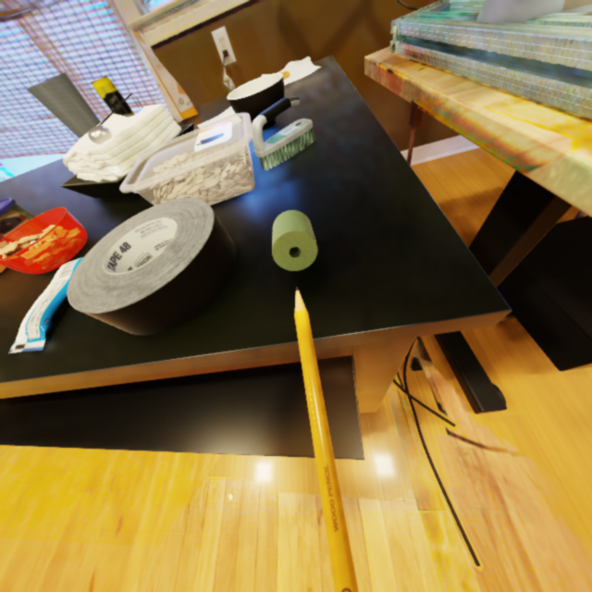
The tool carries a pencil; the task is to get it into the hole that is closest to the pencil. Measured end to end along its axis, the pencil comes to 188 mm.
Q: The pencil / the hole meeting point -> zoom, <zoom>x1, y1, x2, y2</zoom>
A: <zoom>230, 200, 360, 330</zoom>
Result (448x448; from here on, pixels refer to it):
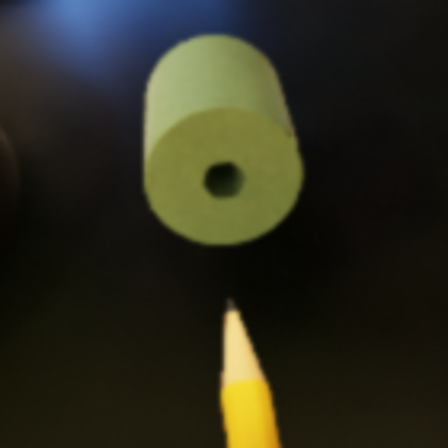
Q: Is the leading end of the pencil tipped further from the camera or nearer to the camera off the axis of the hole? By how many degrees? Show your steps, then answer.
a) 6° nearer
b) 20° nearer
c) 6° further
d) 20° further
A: If it were straight, the pencil would be seen about 40° from end-on
It's seen about 60° from end-on
Its tail end leans 60 - 40 = 20° further from the camera, so its leading end points nearer to the camera
Answer: b
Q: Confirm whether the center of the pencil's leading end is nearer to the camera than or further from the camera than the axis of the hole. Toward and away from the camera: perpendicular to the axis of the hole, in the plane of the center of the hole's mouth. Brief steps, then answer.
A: Leading end at [229, 299], hole at [224, 180]
Gap along the axis ≈ 45.6 mm
Pushed straight in, it lands at [214, 166]
Its miss has a component of 15.0 px nearer to the camera
Scale that way ≈ 4.02 px/mm
Offset = 15.0 / 4.02 = 3.7 mm
Answer: nearer
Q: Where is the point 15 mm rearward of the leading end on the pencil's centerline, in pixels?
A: [242, 377]
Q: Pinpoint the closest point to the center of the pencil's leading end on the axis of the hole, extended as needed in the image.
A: [241, 314]
